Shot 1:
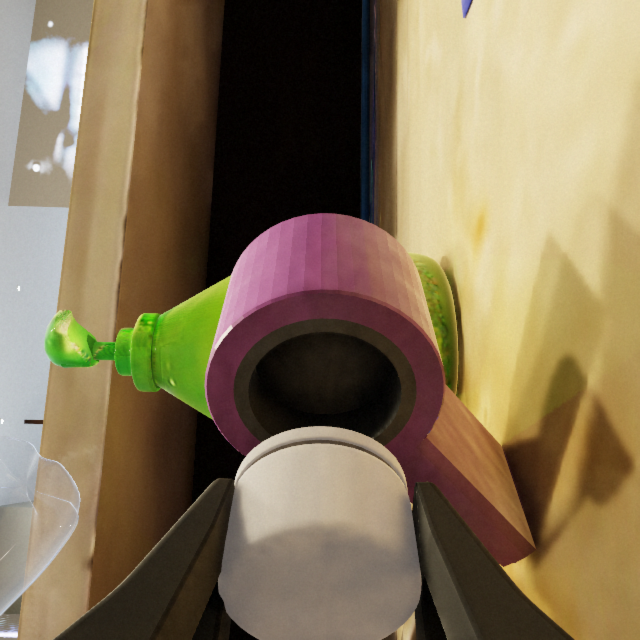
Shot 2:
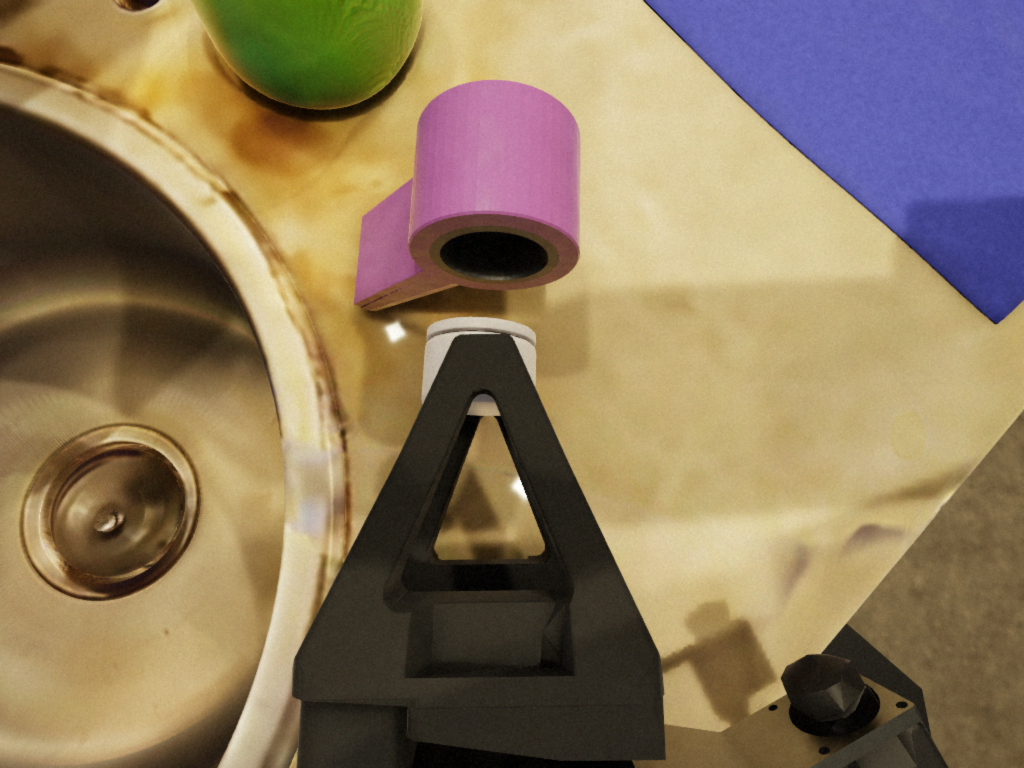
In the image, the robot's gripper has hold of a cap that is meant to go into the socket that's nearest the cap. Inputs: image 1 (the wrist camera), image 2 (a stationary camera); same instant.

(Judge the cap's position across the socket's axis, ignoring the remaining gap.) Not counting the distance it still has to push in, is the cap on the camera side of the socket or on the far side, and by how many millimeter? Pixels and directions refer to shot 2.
On the camera side, 0.6 mm.

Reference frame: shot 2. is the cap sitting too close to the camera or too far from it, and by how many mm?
too close to the camera, 0.6 mm

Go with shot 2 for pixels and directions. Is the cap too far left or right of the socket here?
left
